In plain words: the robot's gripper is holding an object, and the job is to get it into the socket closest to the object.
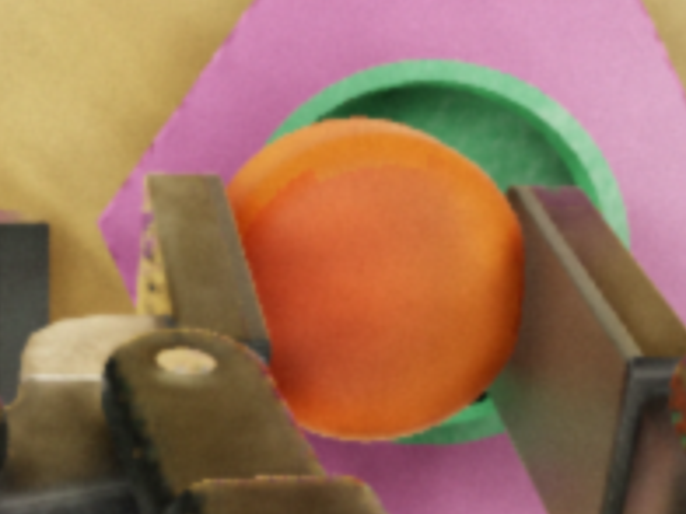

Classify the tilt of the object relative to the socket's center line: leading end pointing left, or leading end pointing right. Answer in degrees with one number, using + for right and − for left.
-10

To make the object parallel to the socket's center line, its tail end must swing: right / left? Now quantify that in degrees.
left, 10°

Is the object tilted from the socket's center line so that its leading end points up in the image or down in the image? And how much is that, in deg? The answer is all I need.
up, 10°

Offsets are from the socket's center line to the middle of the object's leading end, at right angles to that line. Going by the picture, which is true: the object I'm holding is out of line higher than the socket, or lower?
lower

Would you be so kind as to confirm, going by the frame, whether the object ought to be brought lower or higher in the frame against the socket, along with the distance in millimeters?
Higher, 0.9 mm

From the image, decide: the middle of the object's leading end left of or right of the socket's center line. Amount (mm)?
left, 8.2 mm

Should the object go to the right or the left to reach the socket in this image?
The right

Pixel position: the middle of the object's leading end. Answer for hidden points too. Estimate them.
[348, 265]

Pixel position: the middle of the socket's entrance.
[426, 253]

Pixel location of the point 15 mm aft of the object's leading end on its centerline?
[385, 302]

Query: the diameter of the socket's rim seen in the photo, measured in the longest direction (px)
357 px

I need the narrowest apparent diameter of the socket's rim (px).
343 px

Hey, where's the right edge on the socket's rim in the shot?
[608, 254]

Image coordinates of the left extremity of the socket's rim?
[251, 251]

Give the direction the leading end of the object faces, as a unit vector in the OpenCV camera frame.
[0.00, -0.22, 0.98]

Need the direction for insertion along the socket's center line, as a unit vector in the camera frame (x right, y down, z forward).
[0.17, -0.04, 0.98]

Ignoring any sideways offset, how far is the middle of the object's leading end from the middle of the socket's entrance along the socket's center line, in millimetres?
Hard to tell from nearly end-on: about 4 to 24 mm. A side view would help.

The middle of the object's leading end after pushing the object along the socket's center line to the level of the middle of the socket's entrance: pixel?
[344, 261]

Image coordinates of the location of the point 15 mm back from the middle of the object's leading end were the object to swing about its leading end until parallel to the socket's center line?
[356, 273]
